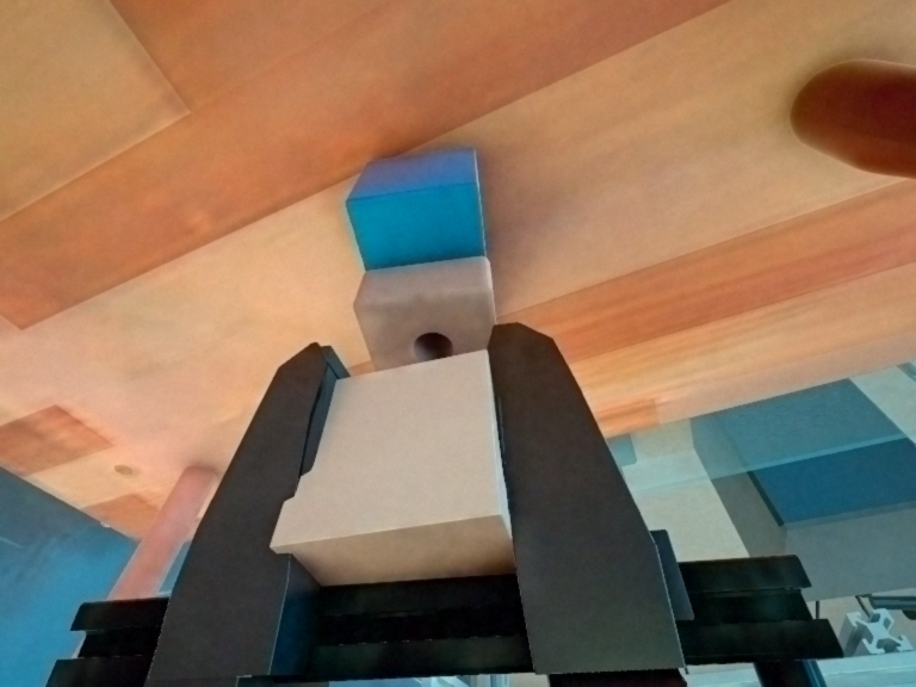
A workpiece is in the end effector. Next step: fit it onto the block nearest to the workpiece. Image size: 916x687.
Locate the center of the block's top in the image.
(432, 348)

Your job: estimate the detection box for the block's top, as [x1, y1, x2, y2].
[348, 285, 503, 399]

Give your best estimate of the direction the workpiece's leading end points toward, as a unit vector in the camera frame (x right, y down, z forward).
[-0.01, -0.65, 0.76]

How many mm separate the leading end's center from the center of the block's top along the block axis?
21 mm

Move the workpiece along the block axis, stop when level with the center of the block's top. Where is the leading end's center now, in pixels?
(432, 349)

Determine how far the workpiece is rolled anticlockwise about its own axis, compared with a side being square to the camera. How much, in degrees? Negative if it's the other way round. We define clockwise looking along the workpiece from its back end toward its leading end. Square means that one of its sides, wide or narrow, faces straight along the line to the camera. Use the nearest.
20

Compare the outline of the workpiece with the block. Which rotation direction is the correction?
Clockwise

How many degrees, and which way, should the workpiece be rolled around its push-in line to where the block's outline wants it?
7° clockwise.

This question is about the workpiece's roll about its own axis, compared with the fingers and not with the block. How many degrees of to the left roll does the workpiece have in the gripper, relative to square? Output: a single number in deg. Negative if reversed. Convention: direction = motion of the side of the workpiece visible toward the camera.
6

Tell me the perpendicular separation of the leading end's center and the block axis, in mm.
0 mm
